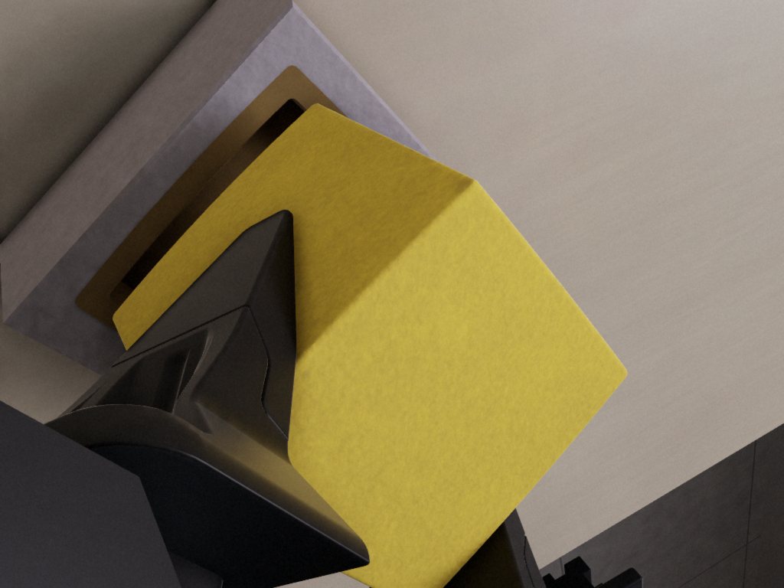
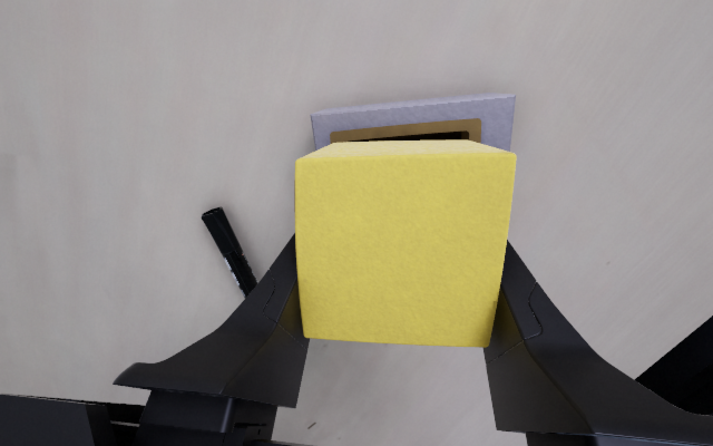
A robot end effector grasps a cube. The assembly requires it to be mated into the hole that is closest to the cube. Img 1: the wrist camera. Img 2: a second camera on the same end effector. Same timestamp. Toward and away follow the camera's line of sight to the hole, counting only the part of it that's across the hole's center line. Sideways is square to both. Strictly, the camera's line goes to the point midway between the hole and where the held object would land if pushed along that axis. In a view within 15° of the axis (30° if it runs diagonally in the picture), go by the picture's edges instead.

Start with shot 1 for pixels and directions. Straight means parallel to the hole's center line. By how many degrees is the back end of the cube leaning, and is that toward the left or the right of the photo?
5°, toward the right.

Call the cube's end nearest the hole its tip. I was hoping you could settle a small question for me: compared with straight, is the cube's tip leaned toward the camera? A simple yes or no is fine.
No

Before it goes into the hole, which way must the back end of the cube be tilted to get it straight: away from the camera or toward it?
The back end must be tilted 2° away from the camera.

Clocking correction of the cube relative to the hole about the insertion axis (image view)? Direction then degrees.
CCW 3 deg

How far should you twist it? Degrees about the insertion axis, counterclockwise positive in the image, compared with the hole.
+3

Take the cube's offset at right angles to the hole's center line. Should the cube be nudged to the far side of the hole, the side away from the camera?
Yes
